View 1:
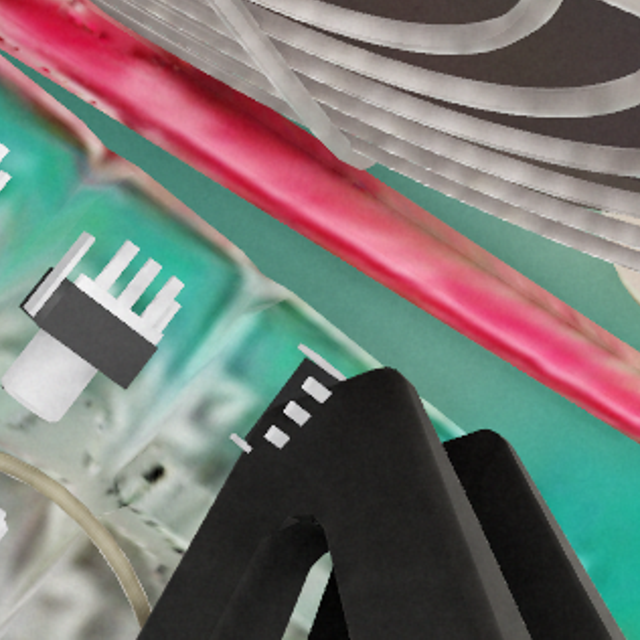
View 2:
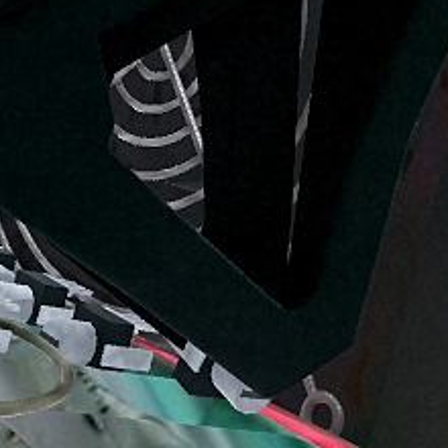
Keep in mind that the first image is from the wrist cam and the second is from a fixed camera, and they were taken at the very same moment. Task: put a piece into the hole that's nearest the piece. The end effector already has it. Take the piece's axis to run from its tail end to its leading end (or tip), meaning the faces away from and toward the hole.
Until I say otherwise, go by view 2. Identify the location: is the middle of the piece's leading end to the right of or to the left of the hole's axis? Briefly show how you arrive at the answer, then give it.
Leading end at (208, 387), hole at (185, 402)
Gap along the axis ≈ 2.2 mm
Pushed straight in, it lands at (203, 403)
Its miss has a component of 18.1 px to the right
Scale that way ≈ 7.59 px/mm
Offset = 18.1 / 7.59 = 2.4 mm
So: Right
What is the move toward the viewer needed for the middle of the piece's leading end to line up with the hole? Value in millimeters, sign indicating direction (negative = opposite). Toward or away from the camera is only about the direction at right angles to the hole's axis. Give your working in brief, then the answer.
View 2: leading end at (208, 387), hole at (185, 402)
View 1: leading end at (289, 408), hole at (262, 434)
Let g be the gap along the axis, d the offset away from view 2's camera, and s the offset to the right in view 2
s ≈ 2.4 mm
In view 2 it looks 2.7 mm out along the axis: 0.97 g + 0.22 d = 2.7
In view 1 it looks 0.6 mm out along the axis: 0.44 g - 0.68 d + 0.58 s = 0.6
Solving: g = 2.2 mm, d = 2.6 mm
So: 2.6
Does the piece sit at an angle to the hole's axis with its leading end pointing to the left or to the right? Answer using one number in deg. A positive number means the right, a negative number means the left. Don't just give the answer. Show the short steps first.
Leading end at (208, 387)
10 mm back along its center line: (237, 323)
If it were straight, that would be at (227, 315)
The difference has a component of 11.7 px to the right
At about 7.6 px/mm, that's 11.7 / 7.6 = 1.5 mm
Its tail end leans asin(1.5 / 10) = 9° that way, so its leading end points to the left
So: -9
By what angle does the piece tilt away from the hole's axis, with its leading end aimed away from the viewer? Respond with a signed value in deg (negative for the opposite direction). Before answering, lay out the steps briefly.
If it were straight, the piece would be seen about 78° from end-on
It's seen about 67° from end-on
Its tail end leans 78 - 67 = 11° toward the viewer, so its leading end points away from the viewer
So: 11
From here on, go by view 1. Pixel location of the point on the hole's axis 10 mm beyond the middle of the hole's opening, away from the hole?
(301, 464)
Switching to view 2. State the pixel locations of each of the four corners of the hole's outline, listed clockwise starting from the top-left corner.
(79, 369), (212, 386), (294, 435), (153, 421)
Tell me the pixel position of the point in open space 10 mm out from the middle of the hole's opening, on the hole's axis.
(205, 329)
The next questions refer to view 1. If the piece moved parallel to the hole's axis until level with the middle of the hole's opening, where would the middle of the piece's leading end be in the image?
(281, 403)
